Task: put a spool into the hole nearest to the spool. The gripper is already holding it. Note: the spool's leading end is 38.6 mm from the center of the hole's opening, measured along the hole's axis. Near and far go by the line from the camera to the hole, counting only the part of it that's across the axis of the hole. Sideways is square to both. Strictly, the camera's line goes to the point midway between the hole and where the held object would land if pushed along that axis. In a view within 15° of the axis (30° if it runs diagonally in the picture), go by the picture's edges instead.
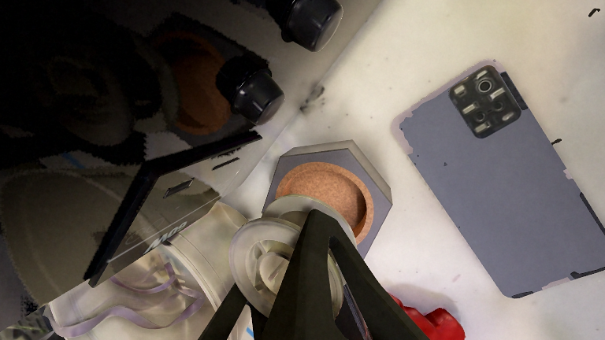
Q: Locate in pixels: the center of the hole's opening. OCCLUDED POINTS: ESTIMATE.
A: [322, 209]

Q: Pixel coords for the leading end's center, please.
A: [305, 243]

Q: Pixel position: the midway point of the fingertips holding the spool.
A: [284, 248]

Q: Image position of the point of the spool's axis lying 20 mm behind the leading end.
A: [288, 263]

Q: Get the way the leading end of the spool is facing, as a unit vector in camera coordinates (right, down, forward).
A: [0.42, -0.25, 0.87]

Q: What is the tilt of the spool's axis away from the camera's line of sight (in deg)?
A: 38

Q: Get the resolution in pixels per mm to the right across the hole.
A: 1.5

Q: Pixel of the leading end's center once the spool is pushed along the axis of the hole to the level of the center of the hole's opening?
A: [319, 213]

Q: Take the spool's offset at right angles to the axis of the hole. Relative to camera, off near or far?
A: Far

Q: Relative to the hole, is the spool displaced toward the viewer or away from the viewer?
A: Away from the viewer

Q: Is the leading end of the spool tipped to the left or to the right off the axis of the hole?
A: right

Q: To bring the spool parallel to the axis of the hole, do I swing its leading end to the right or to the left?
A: left
